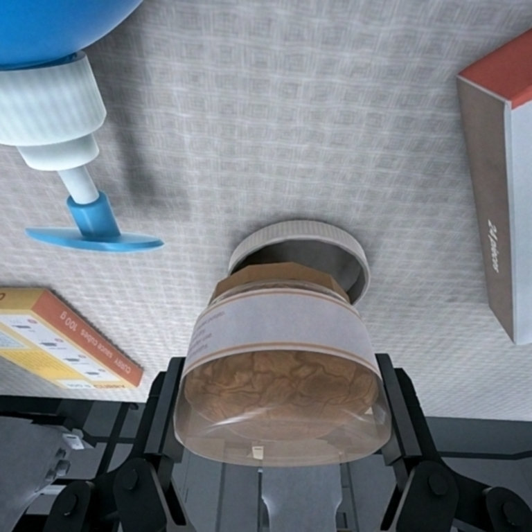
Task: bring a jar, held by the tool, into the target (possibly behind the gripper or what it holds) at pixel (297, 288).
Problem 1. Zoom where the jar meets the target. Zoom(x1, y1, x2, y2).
zoom(90, 180, 400, 490)
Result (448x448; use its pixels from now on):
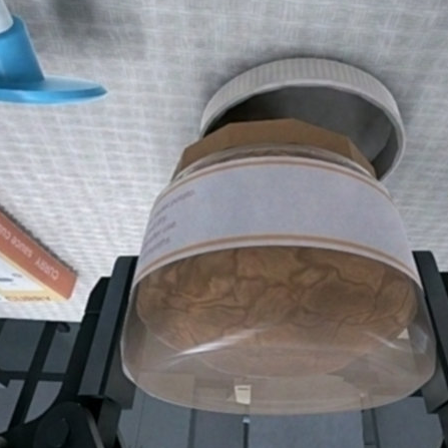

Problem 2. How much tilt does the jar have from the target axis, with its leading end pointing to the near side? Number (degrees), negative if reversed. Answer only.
-3

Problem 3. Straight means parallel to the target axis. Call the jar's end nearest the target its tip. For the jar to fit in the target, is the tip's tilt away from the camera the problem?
Yes

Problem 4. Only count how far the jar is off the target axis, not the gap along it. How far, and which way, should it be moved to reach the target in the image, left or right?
11.5 mm right

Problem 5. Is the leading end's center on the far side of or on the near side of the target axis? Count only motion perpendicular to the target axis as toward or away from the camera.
near side

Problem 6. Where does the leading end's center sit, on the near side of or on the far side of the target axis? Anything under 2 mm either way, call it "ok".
ok

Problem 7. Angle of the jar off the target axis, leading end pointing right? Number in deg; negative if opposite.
0
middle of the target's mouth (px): [299, 157]
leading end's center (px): [271, 191]
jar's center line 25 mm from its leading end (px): [272, 252]
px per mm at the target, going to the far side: 1.5
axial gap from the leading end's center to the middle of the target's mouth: 16.5 mm
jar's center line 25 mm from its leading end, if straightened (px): [272, 254]
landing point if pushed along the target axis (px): [271, 156]
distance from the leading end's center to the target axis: 11.5 mm
